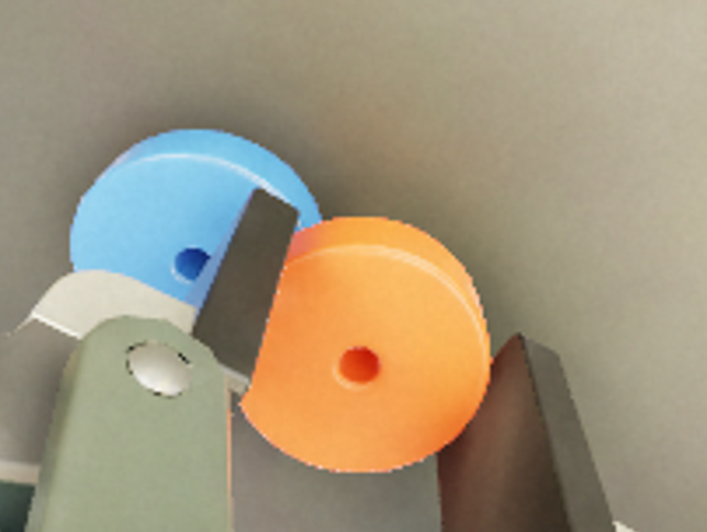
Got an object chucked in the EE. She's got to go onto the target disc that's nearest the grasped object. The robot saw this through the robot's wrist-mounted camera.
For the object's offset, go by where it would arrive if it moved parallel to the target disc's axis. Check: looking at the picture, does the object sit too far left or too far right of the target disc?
Too far right
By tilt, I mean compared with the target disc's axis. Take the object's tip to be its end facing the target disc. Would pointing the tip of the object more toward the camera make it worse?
No
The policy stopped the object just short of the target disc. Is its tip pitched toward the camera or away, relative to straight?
Its tip is pitched away from the camera.
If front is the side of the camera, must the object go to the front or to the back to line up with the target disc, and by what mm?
To the front, 1.4 mm.
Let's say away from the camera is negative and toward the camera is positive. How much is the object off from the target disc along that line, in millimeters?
-1.4 mm
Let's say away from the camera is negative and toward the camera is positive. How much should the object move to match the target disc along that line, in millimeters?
+1.4 mm
